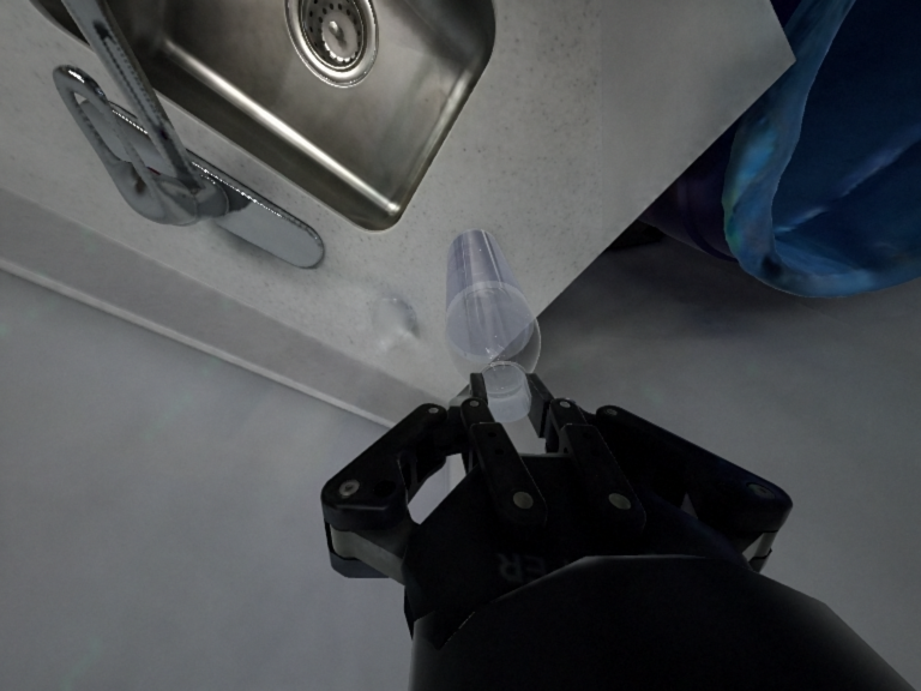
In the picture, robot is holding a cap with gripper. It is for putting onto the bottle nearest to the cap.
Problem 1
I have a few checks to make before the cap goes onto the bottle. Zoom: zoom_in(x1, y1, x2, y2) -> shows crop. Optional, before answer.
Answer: zoom_in(460, 330, 580, 450)
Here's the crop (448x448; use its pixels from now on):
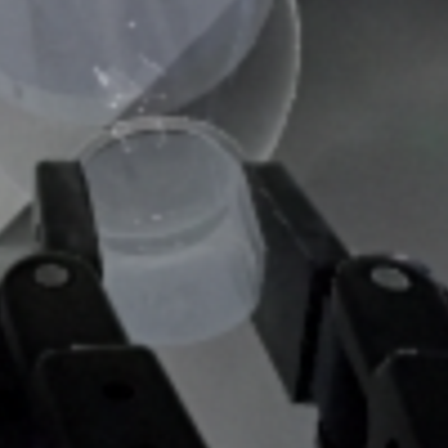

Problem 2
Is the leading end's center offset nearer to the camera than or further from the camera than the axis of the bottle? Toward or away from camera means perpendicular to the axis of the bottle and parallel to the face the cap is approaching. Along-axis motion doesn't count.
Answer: nearer

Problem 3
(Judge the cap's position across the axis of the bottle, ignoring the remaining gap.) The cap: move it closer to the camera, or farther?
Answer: Farther

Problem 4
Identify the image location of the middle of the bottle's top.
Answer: (154, 201)

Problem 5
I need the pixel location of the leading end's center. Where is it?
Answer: (156, 202)

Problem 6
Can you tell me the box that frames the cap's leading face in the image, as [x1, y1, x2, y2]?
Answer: [66, 133, 248, 264]

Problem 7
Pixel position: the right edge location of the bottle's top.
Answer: (255, 181)

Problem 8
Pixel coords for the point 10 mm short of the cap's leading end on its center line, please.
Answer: (165, 247)

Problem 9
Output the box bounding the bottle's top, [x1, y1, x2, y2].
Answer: [55, 124, 254, 271]

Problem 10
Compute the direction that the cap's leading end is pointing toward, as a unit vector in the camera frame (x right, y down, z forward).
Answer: [-0.01, -0.59, 0.81]

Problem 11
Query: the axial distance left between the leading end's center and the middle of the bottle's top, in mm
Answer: 1.9

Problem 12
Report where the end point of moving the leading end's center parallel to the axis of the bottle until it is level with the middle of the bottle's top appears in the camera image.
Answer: (154, 194)
